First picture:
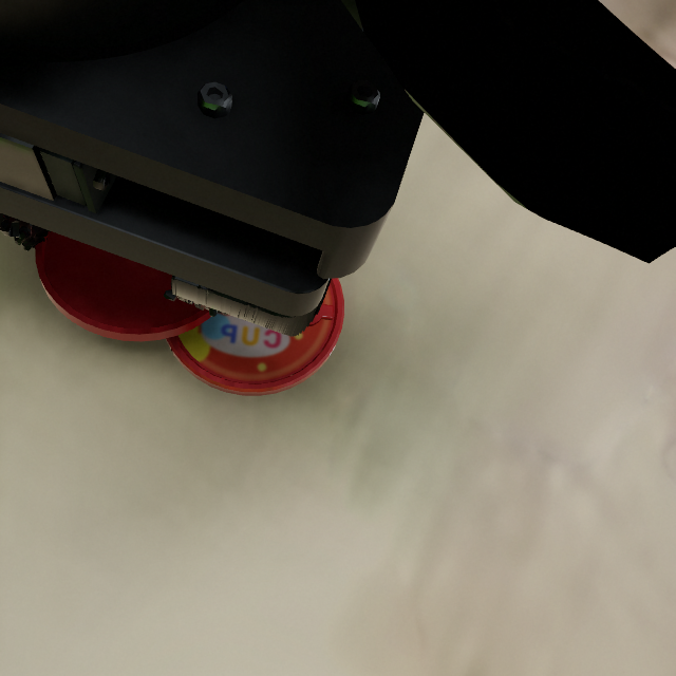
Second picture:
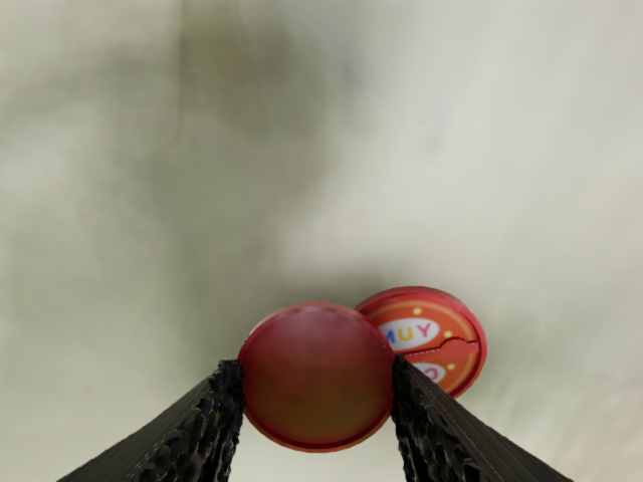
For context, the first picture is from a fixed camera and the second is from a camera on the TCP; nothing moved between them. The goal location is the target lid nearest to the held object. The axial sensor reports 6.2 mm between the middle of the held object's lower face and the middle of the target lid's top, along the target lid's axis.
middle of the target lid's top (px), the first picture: [253, 302]

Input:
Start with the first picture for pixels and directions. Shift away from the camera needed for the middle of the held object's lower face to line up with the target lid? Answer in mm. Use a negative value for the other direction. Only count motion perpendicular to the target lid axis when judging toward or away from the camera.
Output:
-14

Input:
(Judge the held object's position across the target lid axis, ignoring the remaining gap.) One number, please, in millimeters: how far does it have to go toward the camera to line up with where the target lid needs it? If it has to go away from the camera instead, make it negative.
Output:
+14 mm
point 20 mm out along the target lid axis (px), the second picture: [428, 413]
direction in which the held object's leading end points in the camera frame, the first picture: [-0.19, 0.47, 0.86]
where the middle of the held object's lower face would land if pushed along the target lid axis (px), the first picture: [145, 268]
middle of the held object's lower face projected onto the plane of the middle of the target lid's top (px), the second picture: [317, 360]

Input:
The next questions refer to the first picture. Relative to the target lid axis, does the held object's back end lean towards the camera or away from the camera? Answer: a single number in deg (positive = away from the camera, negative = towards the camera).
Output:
8

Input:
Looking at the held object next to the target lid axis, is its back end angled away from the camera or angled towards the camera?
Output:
away
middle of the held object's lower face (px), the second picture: [316, 374]

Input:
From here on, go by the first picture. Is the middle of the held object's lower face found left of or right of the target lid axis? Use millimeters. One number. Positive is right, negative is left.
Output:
-27
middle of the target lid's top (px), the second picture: [410, 359]
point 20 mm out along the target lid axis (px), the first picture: [255, 270]

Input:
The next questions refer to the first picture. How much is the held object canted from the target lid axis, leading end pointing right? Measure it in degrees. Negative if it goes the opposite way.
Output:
-5
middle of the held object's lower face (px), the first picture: [142, 257]
